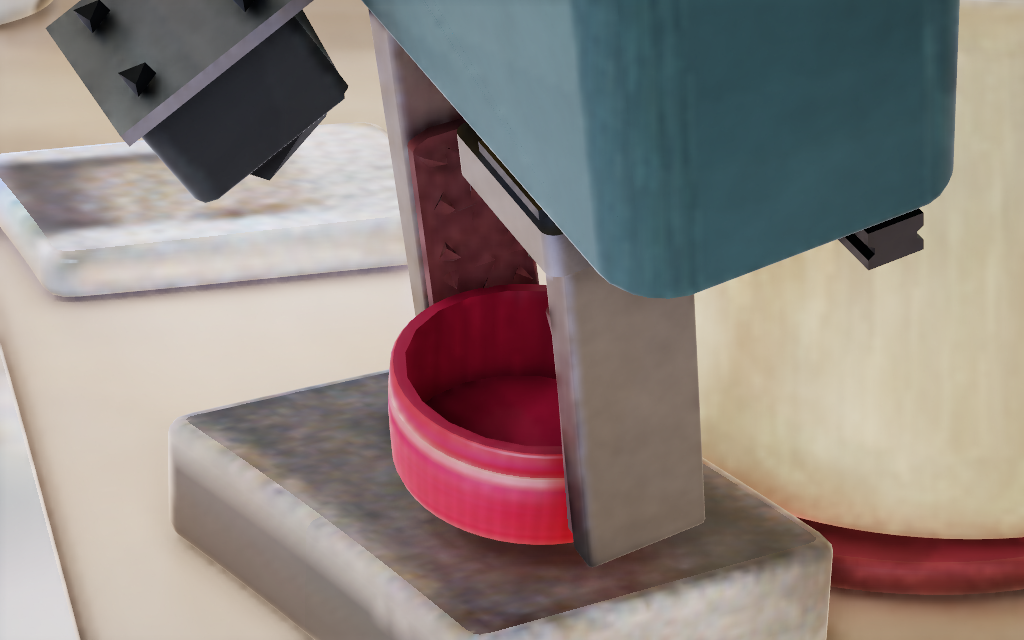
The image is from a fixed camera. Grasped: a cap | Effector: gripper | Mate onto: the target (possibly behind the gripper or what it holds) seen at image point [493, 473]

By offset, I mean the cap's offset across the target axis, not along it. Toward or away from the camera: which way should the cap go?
Away from the camera
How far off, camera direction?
11.9 mm too close to the camera.
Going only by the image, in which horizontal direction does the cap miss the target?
Rightward
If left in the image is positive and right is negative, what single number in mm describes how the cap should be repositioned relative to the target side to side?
+5.1 mm
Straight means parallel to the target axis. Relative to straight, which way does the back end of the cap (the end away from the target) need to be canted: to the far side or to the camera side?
Far side
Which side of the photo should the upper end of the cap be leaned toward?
The left.
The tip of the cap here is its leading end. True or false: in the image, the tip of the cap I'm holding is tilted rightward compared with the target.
False
